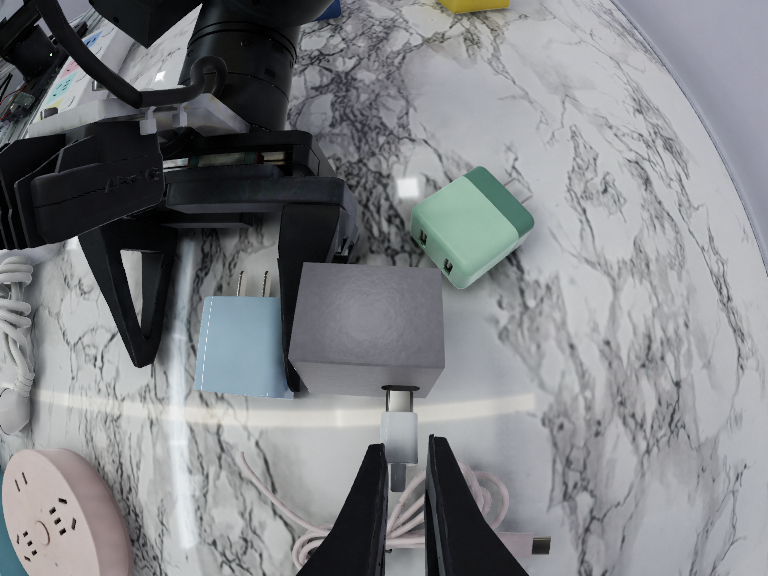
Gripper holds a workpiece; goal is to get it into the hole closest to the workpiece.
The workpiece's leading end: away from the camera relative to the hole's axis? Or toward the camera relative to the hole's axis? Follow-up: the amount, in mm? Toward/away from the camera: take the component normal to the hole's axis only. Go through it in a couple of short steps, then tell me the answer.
Leading end at (399, 391), hole at (400, 388)
Gap along the axis ≈ 0.9 mm
Pushed straight in, it lands at (399, 388)
Its miss has a component of 0.6 px away from the camera
Scale that way ≈ 0.81 px/mm
Offset = 0.6 / 0.81 = 0.7 mm
Answer: away, 0.7 mm

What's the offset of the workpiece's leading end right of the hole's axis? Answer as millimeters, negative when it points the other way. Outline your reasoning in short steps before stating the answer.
Leading end at (399, 391), hole at (400, 388)
Gap along the axis ≈ 0.9 mm
Pushed straight in, it lands at (399, 388)
Its miss has a component of 0.8 px left
Scale that way ≈ 3.28 px/mm
Offset = 0.8 / 3.28 = 0.2 mm
Answer: -0.2

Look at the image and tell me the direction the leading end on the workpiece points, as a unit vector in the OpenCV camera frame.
[0.03, -0.81, 0.59]

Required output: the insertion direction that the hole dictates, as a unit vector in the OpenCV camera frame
[0.04, -0.86, 0.50]
